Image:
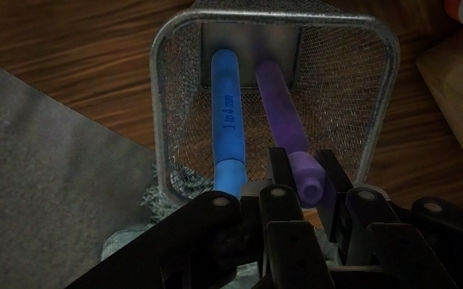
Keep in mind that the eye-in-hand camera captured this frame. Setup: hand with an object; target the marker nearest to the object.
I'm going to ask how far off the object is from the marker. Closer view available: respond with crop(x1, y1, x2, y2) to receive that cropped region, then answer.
crop(200, 60, 400, 260)
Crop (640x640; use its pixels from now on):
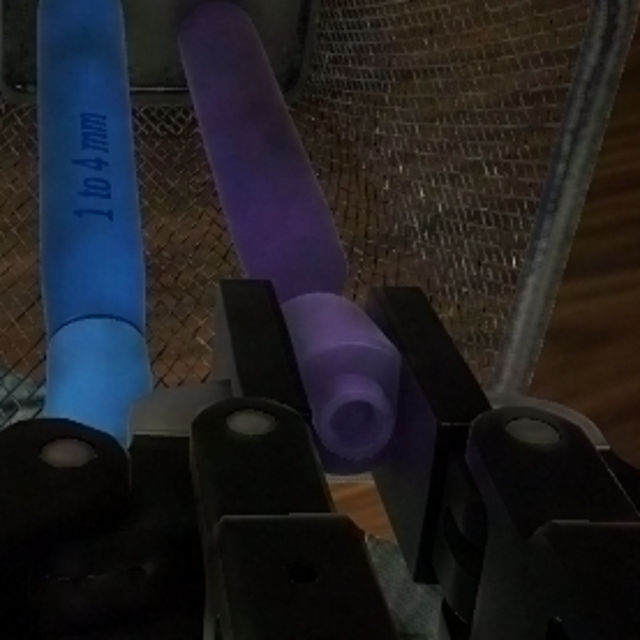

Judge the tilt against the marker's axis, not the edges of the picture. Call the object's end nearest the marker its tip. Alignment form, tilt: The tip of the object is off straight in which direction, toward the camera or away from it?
The tip is off straight by 17° away from the camera.

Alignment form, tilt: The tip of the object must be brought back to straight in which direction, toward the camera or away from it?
The tip must be brought back 17° toward the camera.

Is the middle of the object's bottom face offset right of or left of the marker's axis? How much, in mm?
left, 0.7 mm

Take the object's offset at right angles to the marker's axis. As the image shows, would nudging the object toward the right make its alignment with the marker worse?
No

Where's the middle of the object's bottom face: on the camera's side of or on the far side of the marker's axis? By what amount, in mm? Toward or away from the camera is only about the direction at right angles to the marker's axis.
camera's side, 9.1 mm

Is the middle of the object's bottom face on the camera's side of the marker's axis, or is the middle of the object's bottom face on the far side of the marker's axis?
camera's side
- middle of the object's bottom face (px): (315, 346)
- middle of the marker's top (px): (299, 275)
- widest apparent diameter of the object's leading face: 119 px
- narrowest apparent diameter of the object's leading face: 109 px
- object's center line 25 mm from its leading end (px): (352, 422)
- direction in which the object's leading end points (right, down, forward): [-0.01, -0.30, 0.95]
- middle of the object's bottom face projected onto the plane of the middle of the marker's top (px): (280, 231)
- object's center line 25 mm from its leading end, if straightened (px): (355, 475)
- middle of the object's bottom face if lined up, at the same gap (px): (336, 393)
